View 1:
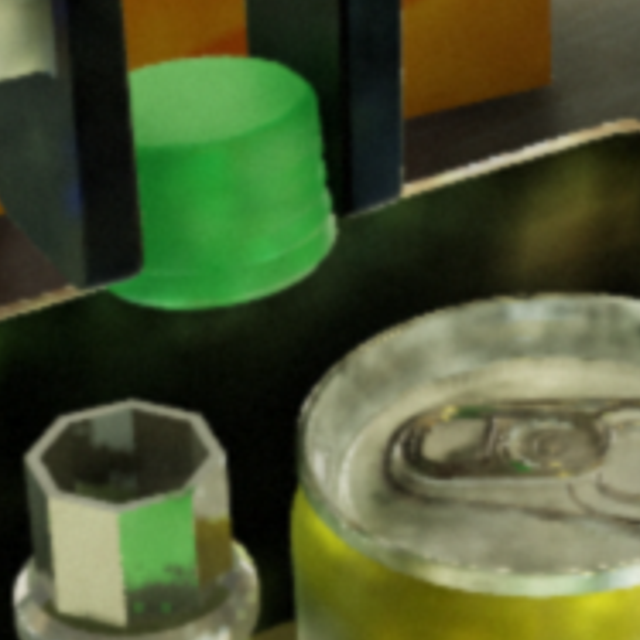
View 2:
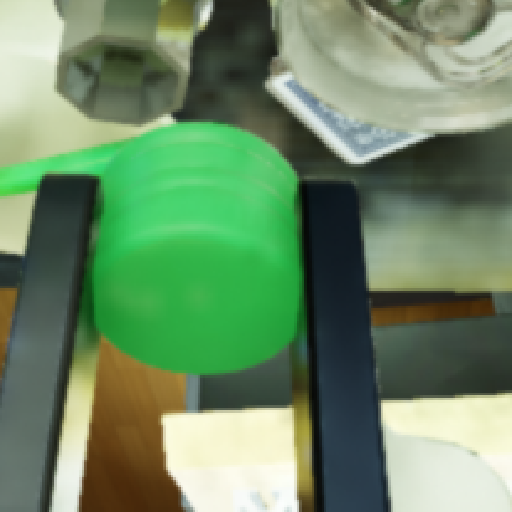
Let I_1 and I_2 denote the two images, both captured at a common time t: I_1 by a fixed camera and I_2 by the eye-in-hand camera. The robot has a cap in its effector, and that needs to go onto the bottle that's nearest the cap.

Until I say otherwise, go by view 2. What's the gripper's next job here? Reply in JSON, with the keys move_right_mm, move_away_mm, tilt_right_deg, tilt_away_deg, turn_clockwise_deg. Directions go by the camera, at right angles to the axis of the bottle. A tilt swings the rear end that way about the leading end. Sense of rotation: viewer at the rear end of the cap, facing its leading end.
{"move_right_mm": -12.2, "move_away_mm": 2.8, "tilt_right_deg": 0, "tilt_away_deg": 9, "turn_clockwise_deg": 0}
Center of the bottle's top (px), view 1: (124, 455)
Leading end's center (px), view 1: (212, 261)
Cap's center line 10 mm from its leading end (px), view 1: (200, 173)
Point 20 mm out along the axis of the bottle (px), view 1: (111, 293)
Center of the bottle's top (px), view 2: (120, 82)
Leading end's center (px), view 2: (200, 188)
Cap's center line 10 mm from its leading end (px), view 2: (197, 251)
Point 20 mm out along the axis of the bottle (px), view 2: (104, 201)
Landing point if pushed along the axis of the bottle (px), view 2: (205, 77)
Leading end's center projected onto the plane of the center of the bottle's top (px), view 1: (223, 411)

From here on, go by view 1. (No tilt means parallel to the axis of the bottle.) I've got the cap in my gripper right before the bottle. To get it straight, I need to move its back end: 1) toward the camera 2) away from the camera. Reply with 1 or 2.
1

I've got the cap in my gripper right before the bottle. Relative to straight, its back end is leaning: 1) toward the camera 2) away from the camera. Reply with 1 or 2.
2
